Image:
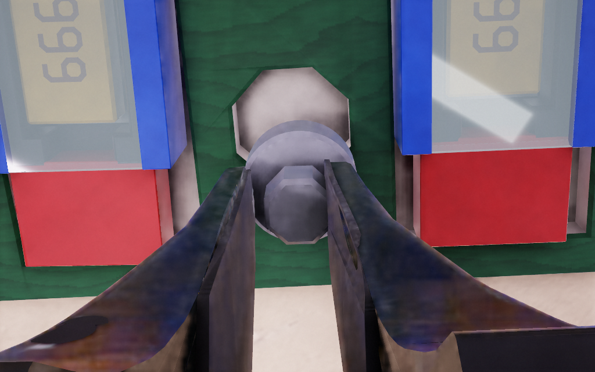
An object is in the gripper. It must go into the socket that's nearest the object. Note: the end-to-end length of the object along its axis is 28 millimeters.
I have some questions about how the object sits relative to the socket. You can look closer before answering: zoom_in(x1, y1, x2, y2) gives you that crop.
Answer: zoom_in(120, 10, 460, 350)
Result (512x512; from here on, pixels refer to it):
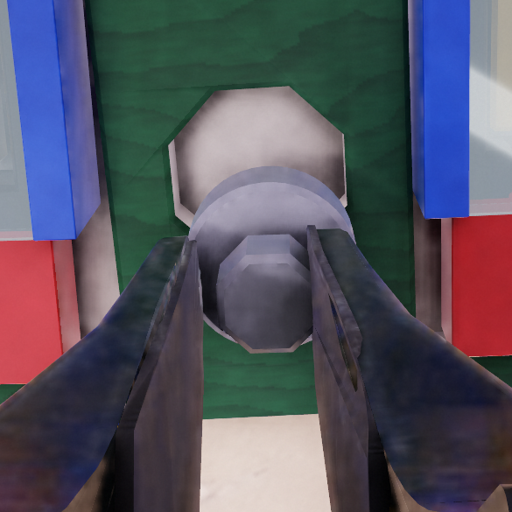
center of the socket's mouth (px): [257, 177]
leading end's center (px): [271, 245]
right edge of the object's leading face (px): [353, 245]
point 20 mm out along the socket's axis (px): [252, 208]
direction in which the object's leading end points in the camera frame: [0.01, -0.31, 0.95]
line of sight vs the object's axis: 17.0 degrees
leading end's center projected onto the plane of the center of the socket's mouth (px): [273, 225]
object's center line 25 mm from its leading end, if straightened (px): [266, 300]
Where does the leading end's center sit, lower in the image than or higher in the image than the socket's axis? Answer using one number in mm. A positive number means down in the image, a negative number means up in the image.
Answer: +8.2
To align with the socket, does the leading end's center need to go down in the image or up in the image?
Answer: up
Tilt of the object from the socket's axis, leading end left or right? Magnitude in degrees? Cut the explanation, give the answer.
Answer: left, 0.9 degrees
